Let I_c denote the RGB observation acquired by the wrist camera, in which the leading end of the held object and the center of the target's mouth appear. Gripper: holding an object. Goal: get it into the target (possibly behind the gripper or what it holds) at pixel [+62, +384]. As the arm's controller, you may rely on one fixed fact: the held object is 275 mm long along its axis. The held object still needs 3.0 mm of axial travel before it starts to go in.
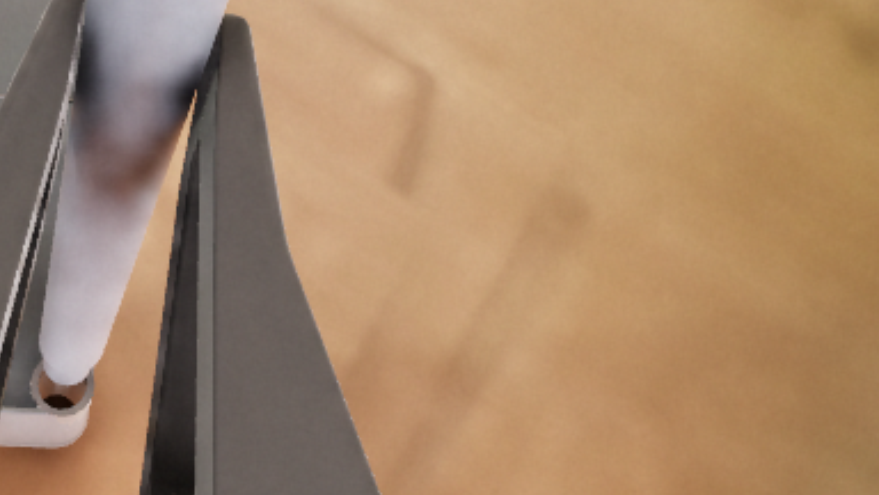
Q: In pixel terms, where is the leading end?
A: (67, 361)
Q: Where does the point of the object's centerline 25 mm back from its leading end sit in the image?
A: (73, 333)
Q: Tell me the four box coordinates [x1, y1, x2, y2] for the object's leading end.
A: [43, 338, 90, 385]
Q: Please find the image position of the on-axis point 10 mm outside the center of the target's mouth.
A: (64, 377)
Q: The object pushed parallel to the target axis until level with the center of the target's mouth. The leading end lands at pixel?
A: (66, 363)
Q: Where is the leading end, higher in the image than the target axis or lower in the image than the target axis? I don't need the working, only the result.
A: higher
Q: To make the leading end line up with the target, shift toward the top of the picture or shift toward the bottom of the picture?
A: down
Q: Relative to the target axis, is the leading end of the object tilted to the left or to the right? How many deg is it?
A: 1° left
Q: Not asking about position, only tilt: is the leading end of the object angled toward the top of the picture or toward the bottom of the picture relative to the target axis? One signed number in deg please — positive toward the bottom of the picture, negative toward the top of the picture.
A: 5
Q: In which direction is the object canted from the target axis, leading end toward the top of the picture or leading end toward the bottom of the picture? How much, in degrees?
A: 5° down
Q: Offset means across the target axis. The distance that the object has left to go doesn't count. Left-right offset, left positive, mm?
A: -1 mm
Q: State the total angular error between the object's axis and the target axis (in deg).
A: 5
